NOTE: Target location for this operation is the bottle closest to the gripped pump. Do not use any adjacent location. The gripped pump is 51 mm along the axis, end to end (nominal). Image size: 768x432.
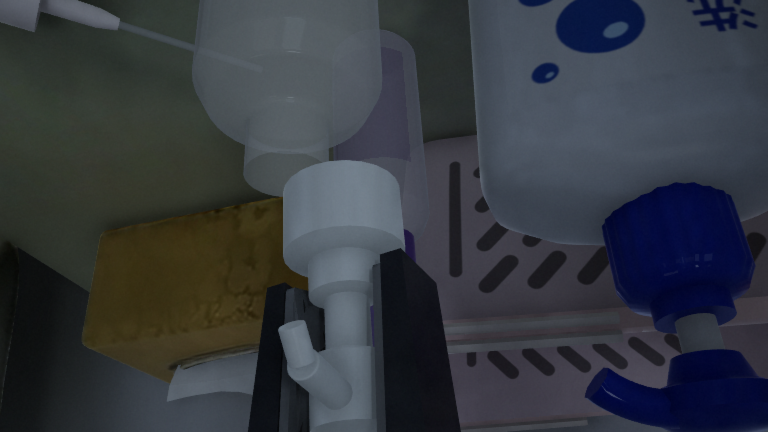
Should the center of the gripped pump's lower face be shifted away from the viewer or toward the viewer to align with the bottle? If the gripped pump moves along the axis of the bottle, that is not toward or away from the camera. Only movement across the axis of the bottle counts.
Away
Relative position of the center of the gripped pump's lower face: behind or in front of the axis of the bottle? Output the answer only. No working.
In front
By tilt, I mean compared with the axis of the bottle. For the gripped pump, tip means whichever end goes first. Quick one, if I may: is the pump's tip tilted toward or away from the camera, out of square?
Away
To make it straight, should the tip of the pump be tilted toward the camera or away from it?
The tip should be tilted 3° toward the camera.
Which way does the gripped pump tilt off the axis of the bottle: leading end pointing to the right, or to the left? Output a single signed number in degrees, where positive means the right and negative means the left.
-1
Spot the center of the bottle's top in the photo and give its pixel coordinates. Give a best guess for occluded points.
(287, 126)
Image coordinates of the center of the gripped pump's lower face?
(341, 191)
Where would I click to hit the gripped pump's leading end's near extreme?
(343, 156)
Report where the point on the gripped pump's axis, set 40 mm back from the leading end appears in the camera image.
(348, 370)
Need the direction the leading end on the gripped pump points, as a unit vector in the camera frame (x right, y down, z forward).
[-0.06, -0.85, 0.53]
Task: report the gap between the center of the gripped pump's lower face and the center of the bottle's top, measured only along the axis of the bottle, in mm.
20.6 mm
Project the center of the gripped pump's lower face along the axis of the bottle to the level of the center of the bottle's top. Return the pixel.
(340, 115)
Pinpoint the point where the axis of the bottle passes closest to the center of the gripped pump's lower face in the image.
(285, 202)
